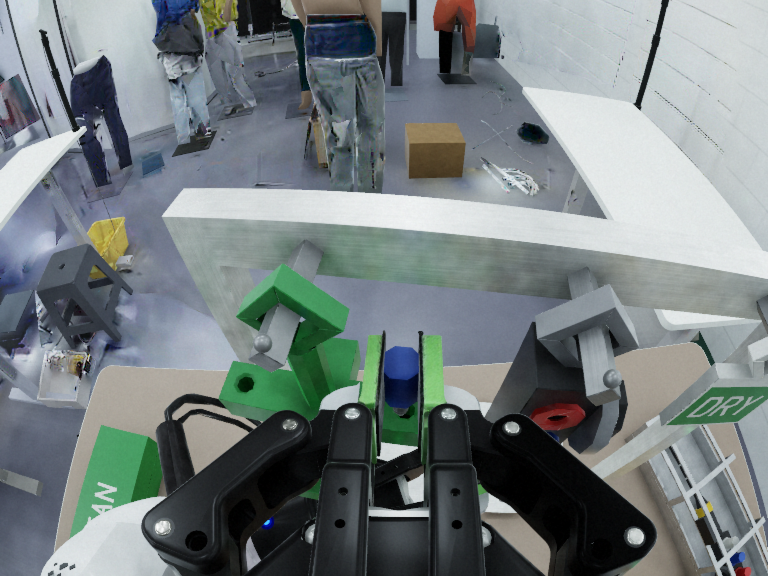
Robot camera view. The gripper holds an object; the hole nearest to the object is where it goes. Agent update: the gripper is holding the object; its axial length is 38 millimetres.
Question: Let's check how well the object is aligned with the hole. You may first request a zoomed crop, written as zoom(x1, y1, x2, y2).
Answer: zoom(350, 370, 450, 470)
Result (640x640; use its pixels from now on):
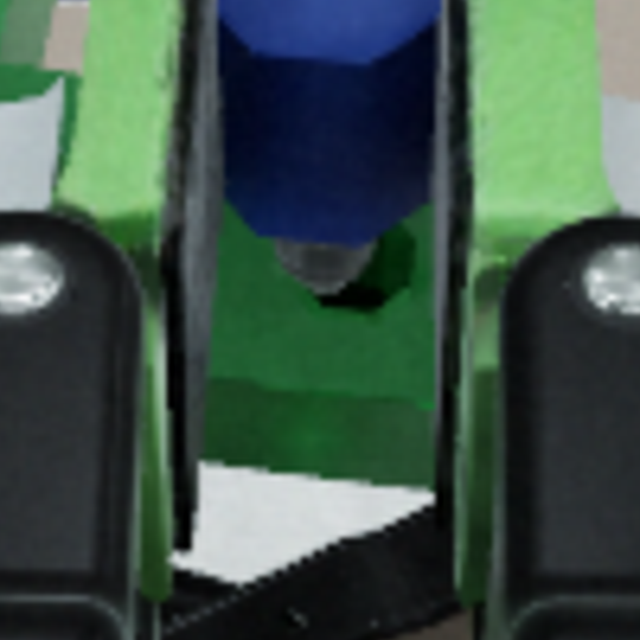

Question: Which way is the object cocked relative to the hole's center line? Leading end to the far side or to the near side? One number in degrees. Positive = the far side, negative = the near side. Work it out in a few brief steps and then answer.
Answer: If it were straight, the object would be seen about 23° from end-on
It's seen about 30° from end-on
Its tail end leans 30 - 23 = 7° to the far side, so its leading end points to the near side
=> -7

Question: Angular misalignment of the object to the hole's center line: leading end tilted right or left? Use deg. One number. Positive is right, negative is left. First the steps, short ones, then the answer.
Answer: Leading end at (324, 271)
30 mm back along its center line: (326, 27)
If it were straight, that would be at (329, 78)
The difference has a component of 4.8 px left
At about 16.56 px/mm, that's 4.8 / 16.56 = 0.3 mm
Its tail end leans asin(0.3 / 30) = 1° that way, so its leading end points right
=> +1

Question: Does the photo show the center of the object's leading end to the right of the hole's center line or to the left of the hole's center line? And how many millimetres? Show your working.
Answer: Leading end at (324, 271), hole at (355, 248)
Gap along the axis ≈ 11.2 mm
Pushed straight in, it lands at (322, 328)
Its miss has a component of 29.7 px left
Scale that way ≈ 13.4 px/mm
Offset = 29.7 / 13.4 = 2.2 mm
=> left, 2.2 mm

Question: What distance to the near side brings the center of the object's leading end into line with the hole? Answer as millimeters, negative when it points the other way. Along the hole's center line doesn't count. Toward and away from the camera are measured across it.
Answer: -6.7
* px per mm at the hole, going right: 13.3
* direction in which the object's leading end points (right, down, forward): [0.03, 0.74, 0.67]
